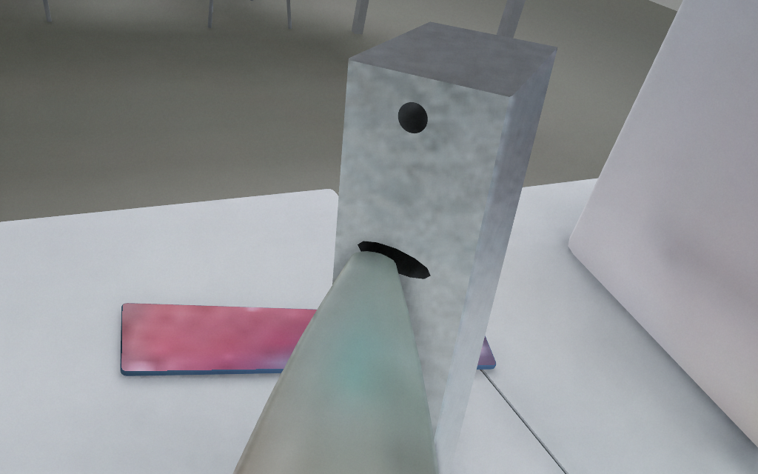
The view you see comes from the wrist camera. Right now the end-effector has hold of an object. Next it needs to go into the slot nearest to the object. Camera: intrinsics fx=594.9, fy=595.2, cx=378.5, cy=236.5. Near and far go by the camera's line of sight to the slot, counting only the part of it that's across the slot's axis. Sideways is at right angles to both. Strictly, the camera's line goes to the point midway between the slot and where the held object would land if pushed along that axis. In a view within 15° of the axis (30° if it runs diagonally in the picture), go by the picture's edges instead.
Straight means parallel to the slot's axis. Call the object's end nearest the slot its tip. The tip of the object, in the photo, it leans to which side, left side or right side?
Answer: left

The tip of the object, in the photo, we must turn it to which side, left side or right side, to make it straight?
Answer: right

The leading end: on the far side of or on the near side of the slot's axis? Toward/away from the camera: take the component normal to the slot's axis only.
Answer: Near side

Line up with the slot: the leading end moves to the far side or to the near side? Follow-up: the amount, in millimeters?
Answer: 0.9 mm to the far side
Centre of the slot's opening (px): (393, 259)
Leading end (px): (374, 255)
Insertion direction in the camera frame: [0.42, -0.44, 0.79]
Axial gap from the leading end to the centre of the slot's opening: 3.6 mm
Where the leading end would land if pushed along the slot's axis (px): (383, 245)
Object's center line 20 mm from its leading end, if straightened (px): (309, 327)
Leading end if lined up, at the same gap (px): (384, 270)
